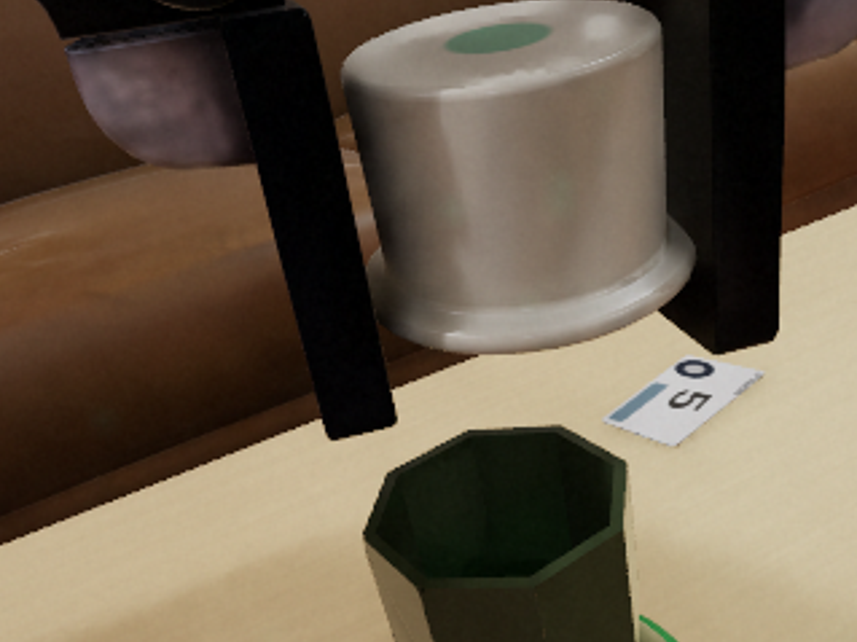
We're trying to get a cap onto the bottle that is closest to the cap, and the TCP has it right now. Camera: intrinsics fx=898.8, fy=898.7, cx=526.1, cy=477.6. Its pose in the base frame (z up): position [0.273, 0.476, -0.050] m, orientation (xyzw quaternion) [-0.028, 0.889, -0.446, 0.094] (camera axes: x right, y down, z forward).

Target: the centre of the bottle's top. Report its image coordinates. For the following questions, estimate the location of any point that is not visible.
(497, 497)
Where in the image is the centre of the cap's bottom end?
(528, 269)
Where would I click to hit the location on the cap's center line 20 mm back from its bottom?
(501, 76)
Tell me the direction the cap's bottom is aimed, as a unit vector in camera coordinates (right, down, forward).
[0.13, 0.77, 0.63]
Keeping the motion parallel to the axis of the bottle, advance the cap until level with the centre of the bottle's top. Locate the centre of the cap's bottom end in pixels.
(549, 408)
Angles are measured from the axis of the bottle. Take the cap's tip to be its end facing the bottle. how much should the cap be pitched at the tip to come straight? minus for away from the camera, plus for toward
+3°
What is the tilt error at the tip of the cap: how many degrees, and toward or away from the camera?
3° away from the camera
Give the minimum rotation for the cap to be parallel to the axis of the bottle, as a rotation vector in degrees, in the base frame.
[3, 1, 0]
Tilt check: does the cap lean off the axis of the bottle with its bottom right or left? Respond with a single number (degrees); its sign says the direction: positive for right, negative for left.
-1
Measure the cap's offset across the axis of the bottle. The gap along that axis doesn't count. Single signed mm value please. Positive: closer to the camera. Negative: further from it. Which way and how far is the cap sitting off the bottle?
-16
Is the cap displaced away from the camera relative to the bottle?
Yes
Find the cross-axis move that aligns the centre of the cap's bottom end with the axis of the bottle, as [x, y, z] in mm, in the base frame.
[3.6, 17.2, 0.0]
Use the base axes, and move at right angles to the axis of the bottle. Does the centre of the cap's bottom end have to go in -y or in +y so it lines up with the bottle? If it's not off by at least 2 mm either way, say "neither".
+y
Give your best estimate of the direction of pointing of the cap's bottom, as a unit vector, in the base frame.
[0.02, -0.05, -1.00]
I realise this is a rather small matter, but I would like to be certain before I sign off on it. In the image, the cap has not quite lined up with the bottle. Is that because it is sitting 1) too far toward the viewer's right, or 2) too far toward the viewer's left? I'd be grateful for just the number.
1
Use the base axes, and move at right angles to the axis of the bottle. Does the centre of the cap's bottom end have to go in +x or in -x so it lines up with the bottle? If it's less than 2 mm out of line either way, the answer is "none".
+x
